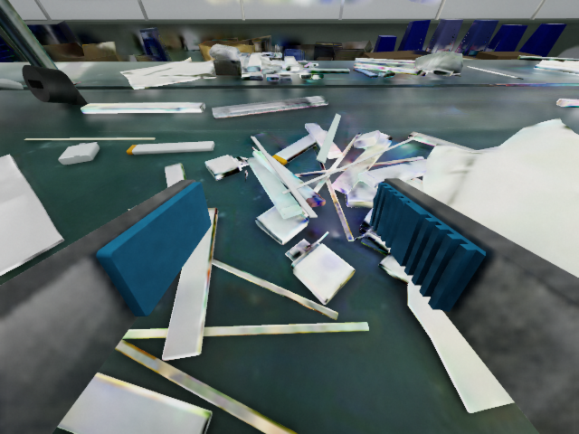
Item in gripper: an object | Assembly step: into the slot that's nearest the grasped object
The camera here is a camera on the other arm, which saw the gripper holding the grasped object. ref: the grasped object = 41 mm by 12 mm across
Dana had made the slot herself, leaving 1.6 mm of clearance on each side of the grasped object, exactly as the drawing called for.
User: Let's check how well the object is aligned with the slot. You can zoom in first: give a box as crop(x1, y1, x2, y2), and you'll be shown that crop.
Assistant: crop(0, 40, 100, 140)
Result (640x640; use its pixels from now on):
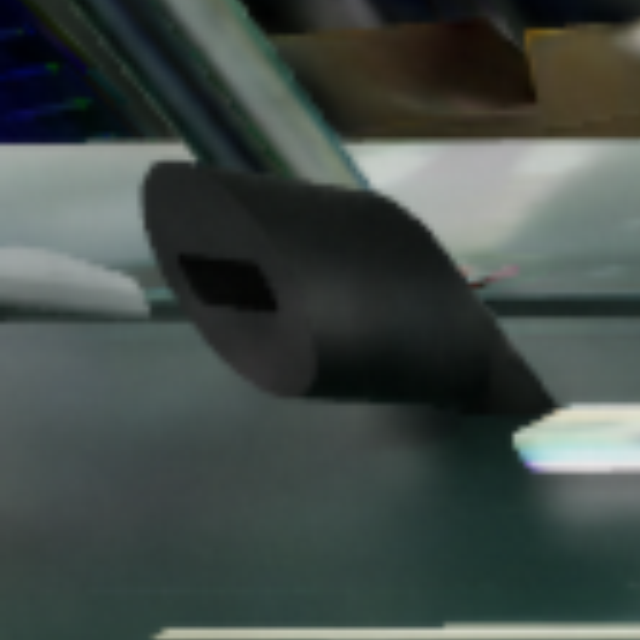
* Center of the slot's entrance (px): (228, 283)
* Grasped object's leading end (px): (97, 285)
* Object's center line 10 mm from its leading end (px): (50, 280)
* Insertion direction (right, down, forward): [0.28, -0.45, 0.85]
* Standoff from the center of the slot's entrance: 40 mm
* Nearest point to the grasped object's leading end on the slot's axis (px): (52, 265)
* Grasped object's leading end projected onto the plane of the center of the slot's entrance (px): (270, 302)
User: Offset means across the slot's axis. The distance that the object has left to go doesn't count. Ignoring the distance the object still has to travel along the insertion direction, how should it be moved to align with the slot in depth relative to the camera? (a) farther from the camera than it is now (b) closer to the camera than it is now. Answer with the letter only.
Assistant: a
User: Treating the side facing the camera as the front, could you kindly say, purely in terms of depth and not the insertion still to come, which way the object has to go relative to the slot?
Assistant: Toward the back
